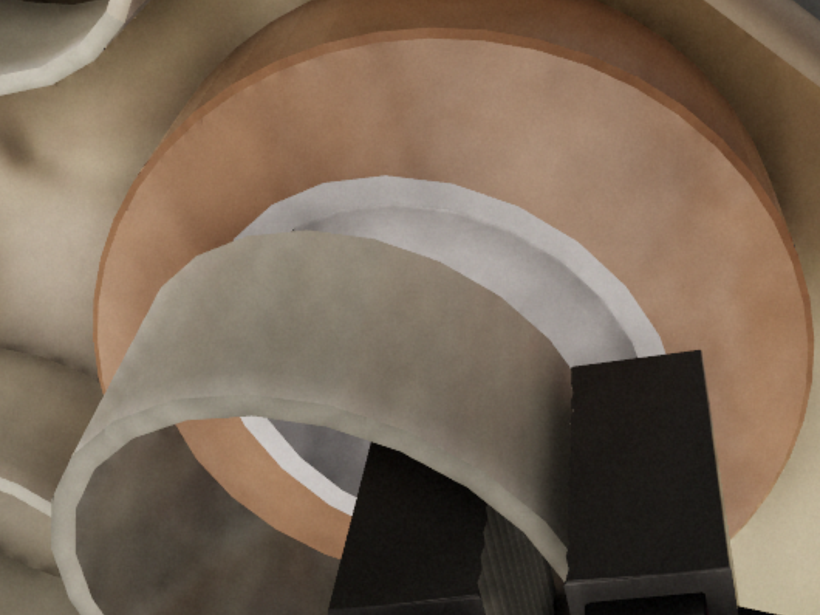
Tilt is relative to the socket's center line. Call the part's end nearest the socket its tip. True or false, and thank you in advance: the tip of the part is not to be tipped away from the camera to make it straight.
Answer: False

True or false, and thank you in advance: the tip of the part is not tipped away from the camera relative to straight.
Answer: True

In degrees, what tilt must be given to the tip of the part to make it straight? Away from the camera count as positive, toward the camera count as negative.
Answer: +2°

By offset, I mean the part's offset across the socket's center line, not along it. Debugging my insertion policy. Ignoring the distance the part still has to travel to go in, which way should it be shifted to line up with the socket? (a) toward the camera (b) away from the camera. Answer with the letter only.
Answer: b

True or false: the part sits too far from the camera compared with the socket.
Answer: False

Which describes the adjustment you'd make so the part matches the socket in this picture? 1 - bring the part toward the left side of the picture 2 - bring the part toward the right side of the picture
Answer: 2

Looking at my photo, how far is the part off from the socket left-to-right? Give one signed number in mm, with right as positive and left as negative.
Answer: -4.6 mm

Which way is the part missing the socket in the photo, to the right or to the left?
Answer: It's missing it to the left.
